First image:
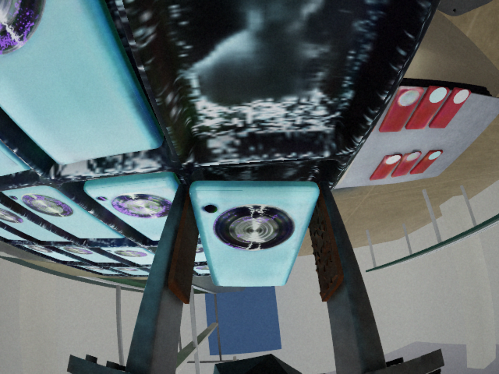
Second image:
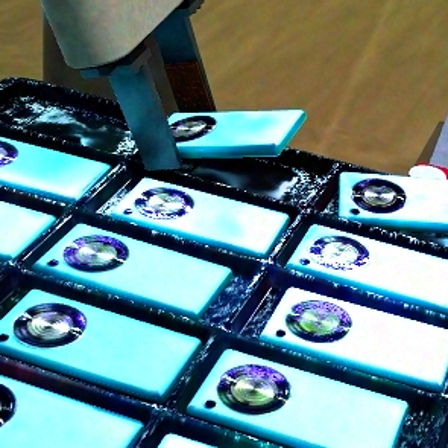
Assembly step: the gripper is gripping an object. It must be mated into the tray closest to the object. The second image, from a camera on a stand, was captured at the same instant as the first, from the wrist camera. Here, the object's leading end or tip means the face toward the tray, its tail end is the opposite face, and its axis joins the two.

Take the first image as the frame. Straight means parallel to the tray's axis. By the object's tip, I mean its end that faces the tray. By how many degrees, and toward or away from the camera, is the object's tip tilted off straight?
18 degrees, away from the camera.
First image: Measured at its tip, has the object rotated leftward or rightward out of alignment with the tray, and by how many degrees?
Rightward, 3°
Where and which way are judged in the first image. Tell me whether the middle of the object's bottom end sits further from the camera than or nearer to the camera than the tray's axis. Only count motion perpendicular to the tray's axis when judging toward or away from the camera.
Nearer
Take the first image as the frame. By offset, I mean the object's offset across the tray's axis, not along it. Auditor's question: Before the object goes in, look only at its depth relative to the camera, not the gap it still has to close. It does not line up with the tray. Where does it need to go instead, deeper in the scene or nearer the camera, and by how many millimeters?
Deeper in the scene, 8.2 mm
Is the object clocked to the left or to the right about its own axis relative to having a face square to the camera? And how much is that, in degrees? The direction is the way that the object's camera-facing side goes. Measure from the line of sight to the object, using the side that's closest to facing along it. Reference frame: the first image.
Right, 2°
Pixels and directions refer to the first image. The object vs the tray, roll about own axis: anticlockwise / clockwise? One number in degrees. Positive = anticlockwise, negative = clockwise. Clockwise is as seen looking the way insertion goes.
-1
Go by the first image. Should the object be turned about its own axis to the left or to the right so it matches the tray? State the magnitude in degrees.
Left, 1°
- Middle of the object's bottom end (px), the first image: (251, 244)
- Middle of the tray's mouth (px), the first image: (261, 215)
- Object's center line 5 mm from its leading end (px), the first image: (251, 252)
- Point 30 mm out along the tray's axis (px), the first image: (266, 261)
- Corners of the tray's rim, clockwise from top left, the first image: (187, 170), (346, 159), (294, 235), (218, 242)
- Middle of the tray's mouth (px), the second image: (236, 160)
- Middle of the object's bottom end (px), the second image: (224, 137)
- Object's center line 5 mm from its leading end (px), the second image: (222, 131)
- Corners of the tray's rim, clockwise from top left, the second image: (132, 158), (175, 119), (336, 162), (304, 206)
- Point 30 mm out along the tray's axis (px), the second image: (240, 122)
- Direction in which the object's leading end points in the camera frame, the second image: [0.19, 0.87, 0.46]
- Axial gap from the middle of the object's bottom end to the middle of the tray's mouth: 20.1 mm
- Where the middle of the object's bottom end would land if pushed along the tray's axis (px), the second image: (222, 163)
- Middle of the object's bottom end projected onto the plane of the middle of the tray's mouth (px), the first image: (248, 212)
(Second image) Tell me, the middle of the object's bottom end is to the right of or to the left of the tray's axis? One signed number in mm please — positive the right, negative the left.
-10.2
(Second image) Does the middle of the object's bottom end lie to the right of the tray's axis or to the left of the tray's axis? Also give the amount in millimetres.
Left, 10.2 mm
